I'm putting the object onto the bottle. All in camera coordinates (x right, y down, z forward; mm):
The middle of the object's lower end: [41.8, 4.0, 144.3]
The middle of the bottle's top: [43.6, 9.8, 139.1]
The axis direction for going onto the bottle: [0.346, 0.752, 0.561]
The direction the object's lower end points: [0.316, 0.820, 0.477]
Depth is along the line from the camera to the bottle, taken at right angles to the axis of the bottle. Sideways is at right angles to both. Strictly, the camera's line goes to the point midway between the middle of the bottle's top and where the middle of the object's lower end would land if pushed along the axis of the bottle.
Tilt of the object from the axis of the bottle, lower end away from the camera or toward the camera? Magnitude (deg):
6° toward
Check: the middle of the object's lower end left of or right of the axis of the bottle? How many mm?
1.8 mm left
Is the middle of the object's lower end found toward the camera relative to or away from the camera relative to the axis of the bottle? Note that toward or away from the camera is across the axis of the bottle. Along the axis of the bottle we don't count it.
Away
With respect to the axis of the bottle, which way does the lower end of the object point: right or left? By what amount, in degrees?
1° left
